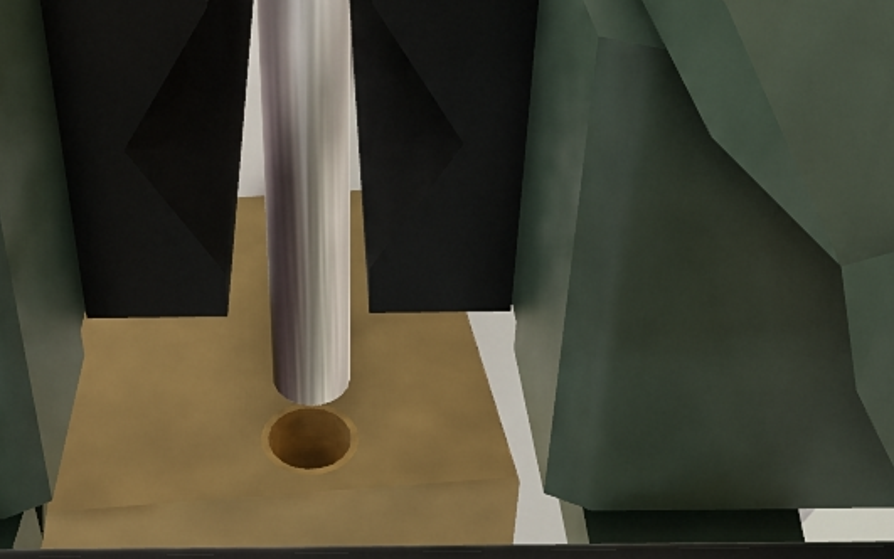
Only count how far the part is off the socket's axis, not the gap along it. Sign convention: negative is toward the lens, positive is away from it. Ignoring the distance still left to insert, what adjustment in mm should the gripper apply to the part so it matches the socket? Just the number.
3

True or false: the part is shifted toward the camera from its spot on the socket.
True
